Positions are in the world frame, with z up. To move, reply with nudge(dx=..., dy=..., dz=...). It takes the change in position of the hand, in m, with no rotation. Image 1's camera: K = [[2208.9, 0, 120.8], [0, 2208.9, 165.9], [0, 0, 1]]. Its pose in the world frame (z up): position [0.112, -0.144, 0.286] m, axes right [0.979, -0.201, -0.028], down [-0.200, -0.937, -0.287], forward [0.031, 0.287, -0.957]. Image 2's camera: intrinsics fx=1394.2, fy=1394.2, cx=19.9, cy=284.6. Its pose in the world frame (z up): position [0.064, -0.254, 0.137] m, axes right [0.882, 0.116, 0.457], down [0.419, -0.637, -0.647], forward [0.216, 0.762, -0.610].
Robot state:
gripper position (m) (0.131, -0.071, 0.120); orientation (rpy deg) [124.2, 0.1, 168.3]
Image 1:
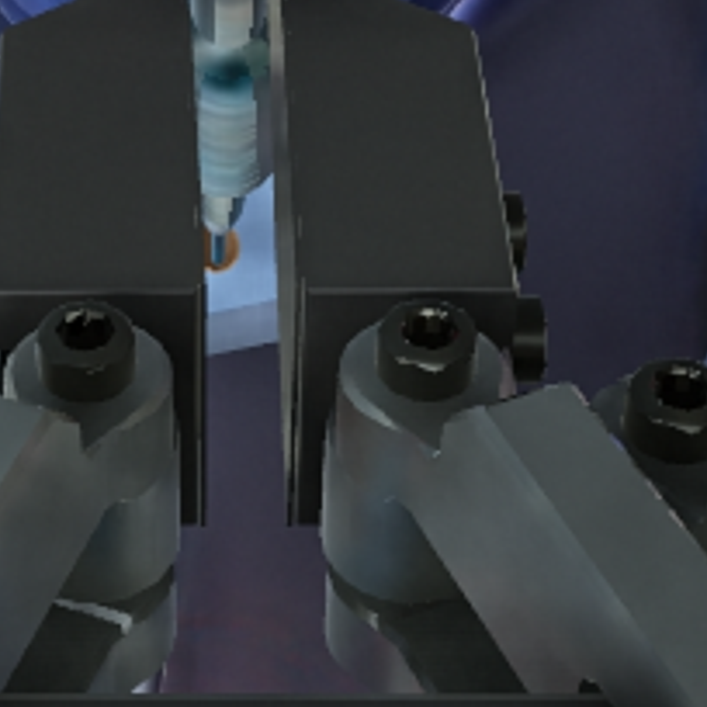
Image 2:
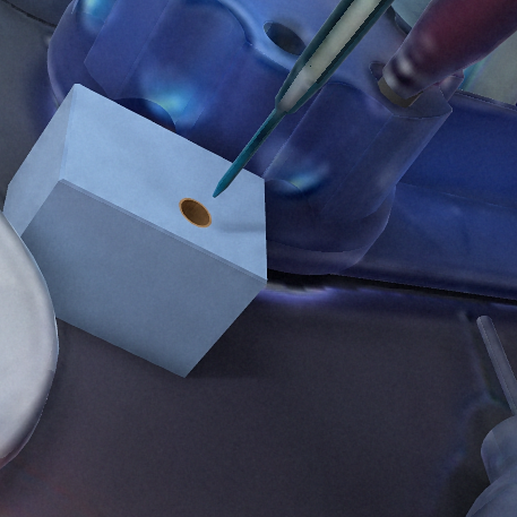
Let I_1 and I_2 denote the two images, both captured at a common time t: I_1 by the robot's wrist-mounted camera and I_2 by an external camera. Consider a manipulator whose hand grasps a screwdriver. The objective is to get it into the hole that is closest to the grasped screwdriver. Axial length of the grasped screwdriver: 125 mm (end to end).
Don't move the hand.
nudge(dx=0.000, dy=0.000, dz=0.000)

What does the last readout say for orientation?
[124.2, 0.1, 168.3]
